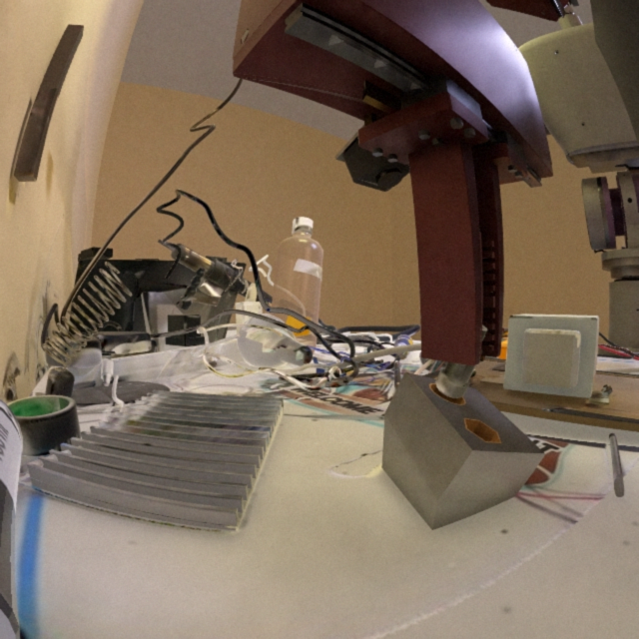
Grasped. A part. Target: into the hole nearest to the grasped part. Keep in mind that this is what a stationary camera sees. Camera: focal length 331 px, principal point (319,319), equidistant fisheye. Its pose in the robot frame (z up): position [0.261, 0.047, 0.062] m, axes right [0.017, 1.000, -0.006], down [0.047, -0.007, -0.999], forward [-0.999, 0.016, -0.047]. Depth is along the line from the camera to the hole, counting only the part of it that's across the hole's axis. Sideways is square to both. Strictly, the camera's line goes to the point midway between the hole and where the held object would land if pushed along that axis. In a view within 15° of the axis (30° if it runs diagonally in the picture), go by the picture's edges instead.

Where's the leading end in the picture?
(449,389)

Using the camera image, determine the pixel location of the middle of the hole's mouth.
(447,393)

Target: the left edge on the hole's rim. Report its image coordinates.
(430,385)

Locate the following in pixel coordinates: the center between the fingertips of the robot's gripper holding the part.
(462,353)

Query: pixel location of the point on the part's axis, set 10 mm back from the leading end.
(459,368)

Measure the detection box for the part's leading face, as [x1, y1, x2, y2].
[434, 380, 463, 399]

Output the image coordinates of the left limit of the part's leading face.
(435,382)

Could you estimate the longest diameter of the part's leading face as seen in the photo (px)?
32 px

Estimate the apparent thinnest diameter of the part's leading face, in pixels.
15 px

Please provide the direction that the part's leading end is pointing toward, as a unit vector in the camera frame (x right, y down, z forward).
[-0.23, 0.89, 0.40]

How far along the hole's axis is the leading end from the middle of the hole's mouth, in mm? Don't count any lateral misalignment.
1.9 mm

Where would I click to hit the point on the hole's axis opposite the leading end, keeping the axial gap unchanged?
(449,389)

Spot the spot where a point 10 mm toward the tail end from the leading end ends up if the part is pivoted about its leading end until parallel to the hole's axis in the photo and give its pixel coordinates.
(460,367)

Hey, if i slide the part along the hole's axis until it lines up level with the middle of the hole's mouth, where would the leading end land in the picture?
(447,394)

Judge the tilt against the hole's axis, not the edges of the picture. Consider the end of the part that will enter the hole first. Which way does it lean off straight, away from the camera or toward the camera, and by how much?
Away from the camera, 10.8°

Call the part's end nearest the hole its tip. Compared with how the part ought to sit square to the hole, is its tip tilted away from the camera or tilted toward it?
Away from the camera

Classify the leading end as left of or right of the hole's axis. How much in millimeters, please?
left, 0.2 mm

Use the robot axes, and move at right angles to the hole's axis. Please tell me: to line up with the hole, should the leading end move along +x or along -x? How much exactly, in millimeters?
-x, 0.3 mm

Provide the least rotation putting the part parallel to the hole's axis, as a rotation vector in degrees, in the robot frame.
[-6, -8, 4]

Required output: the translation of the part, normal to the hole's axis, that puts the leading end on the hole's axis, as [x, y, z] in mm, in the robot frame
[-0.3, 0.4, -0.1]

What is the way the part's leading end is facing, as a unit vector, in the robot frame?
[-0.36, -0.23, -0.90]
